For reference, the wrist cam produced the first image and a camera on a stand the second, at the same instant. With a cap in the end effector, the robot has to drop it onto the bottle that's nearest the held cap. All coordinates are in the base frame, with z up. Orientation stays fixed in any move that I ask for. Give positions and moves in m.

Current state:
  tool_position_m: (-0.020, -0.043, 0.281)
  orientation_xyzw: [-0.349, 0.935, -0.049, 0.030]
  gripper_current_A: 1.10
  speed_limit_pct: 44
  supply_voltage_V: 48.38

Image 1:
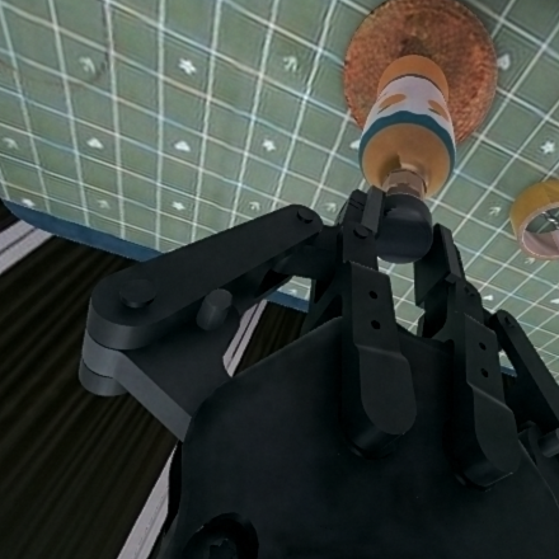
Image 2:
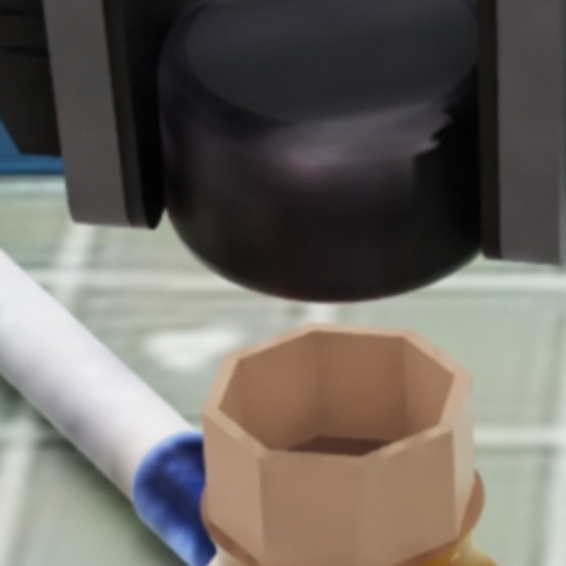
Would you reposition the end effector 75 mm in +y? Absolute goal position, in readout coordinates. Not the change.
(-0.020, 0.032, 0.281)
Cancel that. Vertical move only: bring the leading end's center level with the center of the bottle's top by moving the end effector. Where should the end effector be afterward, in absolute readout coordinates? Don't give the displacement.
(-0.020, -0.043, 0.260)
